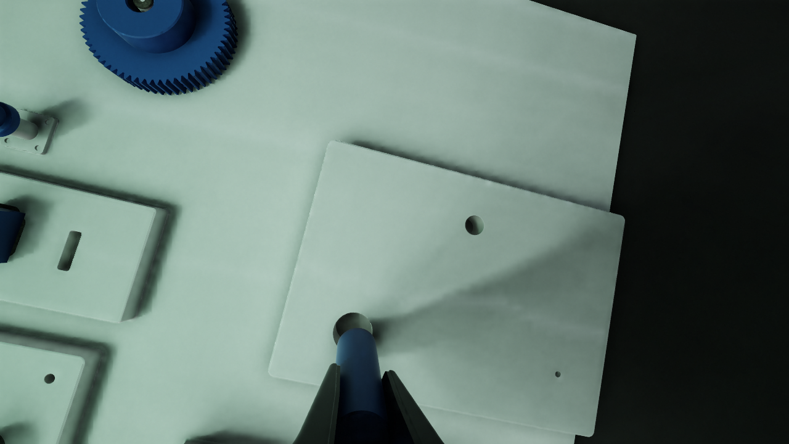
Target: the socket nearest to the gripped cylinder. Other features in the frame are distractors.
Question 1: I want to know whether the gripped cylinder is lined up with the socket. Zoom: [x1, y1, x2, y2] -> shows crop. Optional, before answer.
[300, 274, 470, 444]
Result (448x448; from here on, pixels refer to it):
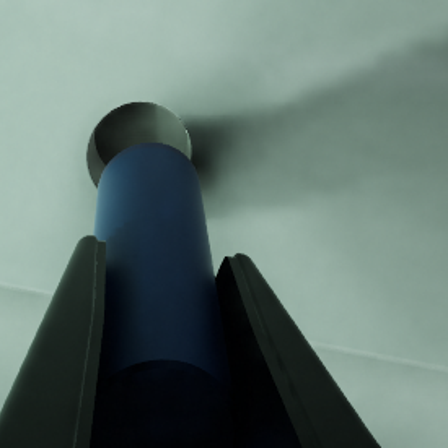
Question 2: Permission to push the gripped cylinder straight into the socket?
Not yet. Swing the gripped cylinder's tail end 2° to the left and 10° nearer to the camera, pivoting on its leading end. Shift the gripped cylinder 1.9 mm to the left and 4.0 mm nearer to the camera. Then guide it straight in.
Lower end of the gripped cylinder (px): (149, 189)
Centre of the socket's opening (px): (139, 154)
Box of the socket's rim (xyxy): [87, 101, 190, 207]
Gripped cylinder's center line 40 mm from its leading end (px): (154, 371)
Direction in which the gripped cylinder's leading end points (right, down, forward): [-0.14, -0.08, 0.99]
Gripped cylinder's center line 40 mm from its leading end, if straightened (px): (143, 309)
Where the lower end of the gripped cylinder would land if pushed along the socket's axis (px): (149, 179)
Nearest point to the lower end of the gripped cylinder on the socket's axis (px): (138, 163)
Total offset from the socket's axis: 4.5 mm
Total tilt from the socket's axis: 10°
